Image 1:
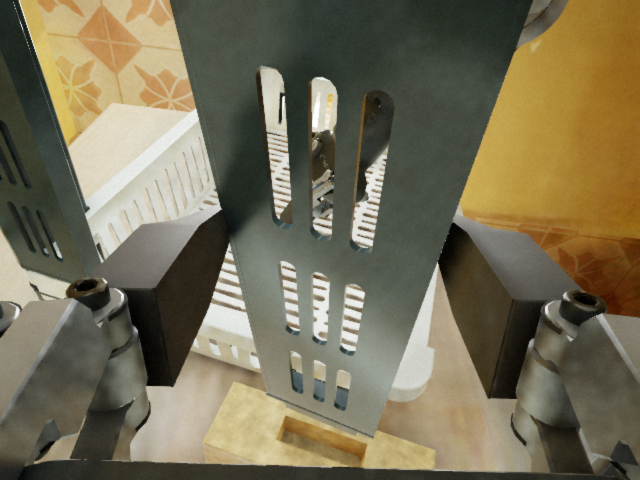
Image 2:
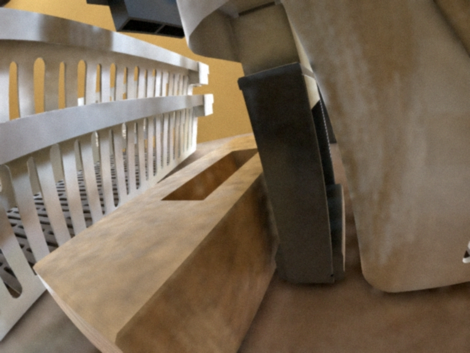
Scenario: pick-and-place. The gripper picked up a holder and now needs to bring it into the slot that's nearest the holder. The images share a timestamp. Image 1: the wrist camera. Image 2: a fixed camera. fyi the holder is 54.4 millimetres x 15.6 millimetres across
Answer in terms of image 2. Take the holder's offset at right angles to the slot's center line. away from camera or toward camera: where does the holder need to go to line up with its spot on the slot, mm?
toward camera, 9 mm
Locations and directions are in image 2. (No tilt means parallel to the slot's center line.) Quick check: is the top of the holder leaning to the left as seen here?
Yes.
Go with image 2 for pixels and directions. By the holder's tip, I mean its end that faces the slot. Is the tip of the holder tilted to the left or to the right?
The tip is tilted to the right.
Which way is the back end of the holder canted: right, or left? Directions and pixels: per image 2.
It's canted left.
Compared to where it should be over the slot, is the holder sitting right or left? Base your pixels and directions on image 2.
left
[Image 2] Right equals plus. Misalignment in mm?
-11 mm
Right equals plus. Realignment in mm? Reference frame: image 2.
11 mm
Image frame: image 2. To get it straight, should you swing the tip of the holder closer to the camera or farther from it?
farther
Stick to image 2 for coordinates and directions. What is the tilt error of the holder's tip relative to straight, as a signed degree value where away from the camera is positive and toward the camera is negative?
-8°
